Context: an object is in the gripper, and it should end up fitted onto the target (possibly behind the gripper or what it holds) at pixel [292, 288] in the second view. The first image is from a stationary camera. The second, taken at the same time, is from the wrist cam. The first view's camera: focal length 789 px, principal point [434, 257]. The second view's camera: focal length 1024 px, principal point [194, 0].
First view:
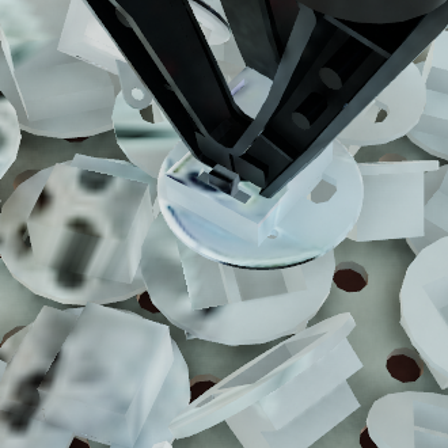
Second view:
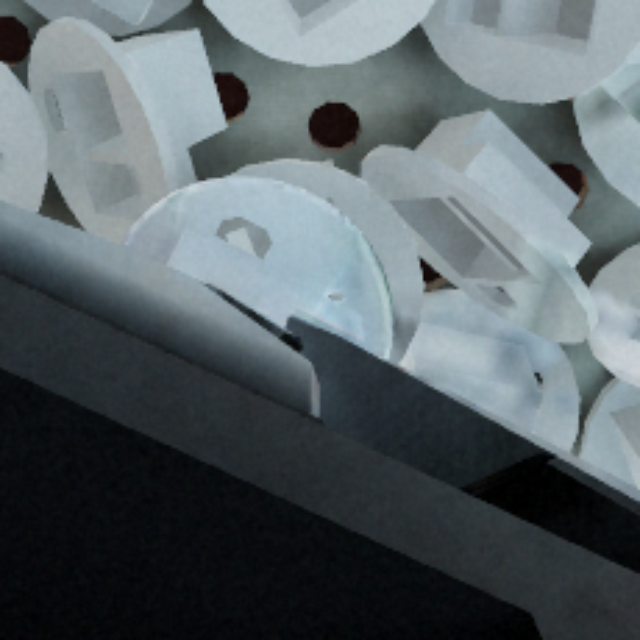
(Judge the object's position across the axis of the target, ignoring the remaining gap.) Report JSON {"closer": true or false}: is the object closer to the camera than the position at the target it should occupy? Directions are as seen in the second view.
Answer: {"closer": true}

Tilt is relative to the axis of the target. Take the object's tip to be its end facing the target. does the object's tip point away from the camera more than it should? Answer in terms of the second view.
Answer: no

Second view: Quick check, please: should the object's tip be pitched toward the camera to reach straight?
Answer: No

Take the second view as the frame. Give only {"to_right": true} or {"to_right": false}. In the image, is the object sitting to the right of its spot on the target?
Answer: {"to_right": false}

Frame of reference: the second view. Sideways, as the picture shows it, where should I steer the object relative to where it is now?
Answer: Further right

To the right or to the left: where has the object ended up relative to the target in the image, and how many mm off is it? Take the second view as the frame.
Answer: To the left, 5.3 mm
